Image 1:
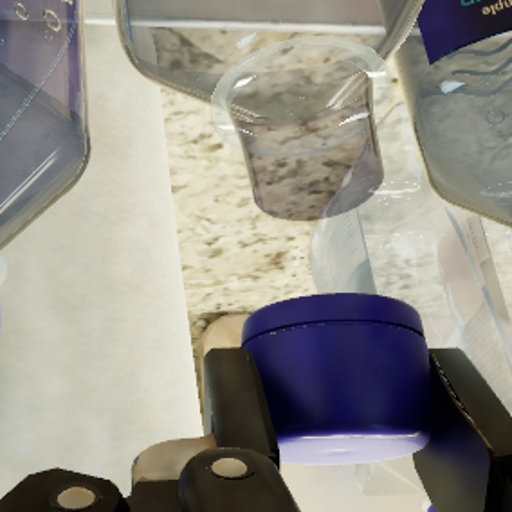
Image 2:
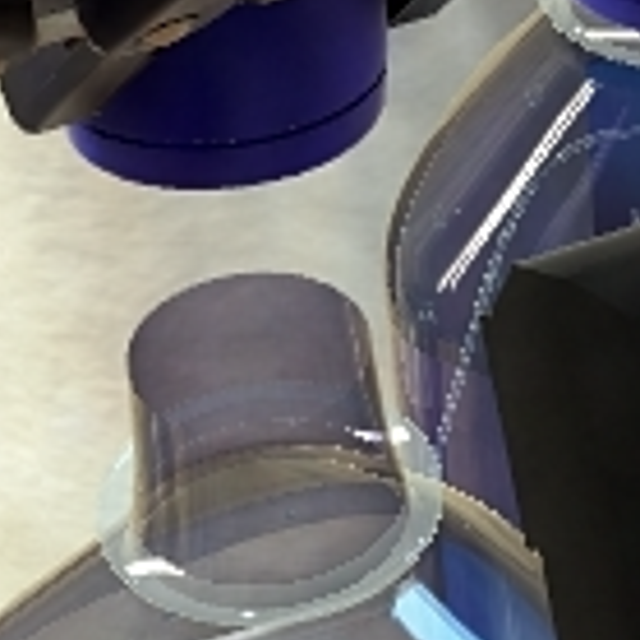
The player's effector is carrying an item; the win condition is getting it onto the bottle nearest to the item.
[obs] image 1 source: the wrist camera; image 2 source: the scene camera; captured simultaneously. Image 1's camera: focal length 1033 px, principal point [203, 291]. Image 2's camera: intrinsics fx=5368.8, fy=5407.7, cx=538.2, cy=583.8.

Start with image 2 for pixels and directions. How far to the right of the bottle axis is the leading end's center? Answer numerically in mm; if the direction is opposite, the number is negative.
0.7
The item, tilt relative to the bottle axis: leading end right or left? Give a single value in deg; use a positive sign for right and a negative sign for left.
-1.2
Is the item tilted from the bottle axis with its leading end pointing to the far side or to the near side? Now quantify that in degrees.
near side, 11.0°
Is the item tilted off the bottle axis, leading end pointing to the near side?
yes
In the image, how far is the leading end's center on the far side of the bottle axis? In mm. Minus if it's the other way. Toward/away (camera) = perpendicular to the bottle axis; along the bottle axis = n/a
3.2
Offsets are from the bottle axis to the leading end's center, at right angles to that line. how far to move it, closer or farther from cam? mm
closer, 3.2 mm
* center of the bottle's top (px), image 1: [318, 186]
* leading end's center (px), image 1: [330, 319]
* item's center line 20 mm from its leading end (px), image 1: [337, 440]
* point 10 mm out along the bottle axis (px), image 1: [328, 234]
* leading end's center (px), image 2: [225, 117]
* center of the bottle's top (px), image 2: [249, 350]
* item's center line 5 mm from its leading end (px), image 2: [220, 67]
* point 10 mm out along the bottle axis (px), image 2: [238, 267]
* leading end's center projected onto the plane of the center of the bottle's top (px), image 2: [253, 327]
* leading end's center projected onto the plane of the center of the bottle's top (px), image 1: [305, 195]
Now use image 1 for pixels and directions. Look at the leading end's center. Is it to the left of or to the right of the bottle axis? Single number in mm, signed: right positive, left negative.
-2.5
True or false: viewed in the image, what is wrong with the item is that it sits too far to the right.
False
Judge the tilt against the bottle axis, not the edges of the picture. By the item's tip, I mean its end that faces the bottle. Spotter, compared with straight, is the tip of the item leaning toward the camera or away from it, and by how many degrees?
Toward the camera, 8.1°
